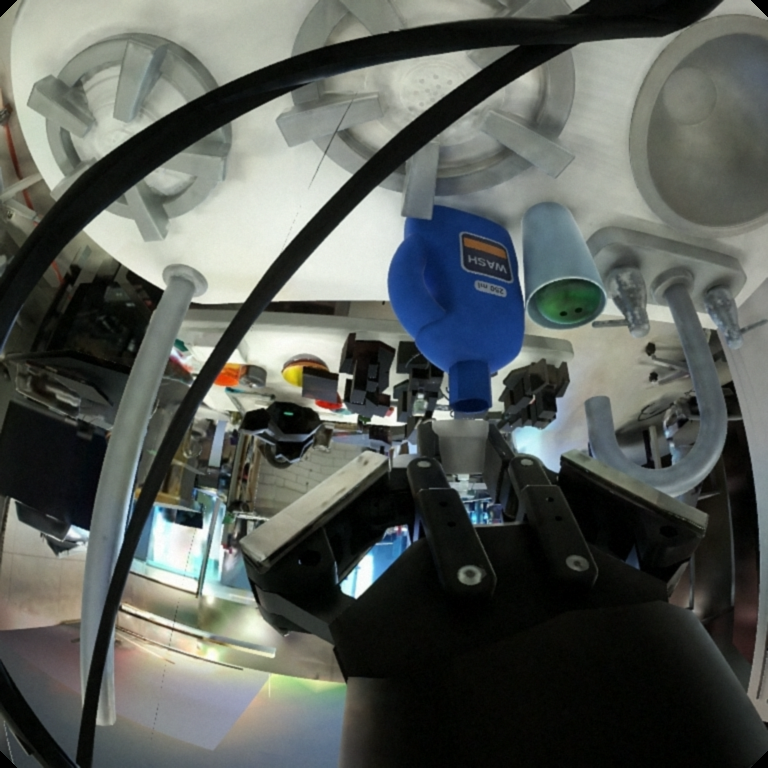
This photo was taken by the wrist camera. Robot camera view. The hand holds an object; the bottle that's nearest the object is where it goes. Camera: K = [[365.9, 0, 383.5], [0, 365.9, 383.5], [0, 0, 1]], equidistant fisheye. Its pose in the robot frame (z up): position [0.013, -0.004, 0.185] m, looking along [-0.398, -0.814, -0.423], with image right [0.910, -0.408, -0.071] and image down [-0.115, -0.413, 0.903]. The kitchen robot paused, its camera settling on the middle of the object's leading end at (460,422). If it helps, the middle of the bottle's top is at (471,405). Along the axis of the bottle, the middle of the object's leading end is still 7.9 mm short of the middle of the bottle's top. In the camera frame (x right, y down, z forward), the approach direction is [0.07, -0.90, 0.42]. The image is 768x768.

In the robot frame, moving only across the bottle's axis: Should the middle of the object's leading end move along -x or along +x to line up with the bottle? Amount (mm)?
+x, 4.7 mm
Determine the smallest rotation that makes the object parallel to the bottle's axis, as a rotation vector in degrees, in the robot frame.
[-13, 4, 0]
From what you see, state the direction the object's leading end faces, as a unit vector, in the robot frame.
[0.06, 0.23, -0.97]
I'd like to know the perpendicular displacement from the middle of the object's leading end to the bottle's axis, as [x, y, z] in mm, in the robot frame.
[4.7, -1.7, 0.0]
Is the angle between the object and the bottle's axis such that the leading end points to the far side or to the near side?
near side
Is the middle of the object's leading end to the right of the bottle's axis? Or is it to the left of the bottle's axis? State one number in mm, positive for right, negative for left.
-5.0
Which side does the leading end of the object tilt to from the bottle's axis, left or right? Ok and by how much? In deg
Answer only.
right, 0.8°
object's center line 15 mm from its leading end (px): (459,455)
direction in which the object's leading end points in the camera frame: [0.03, -0.98, 0.20]
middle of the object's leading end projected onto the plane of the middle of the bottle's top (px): (460,405)
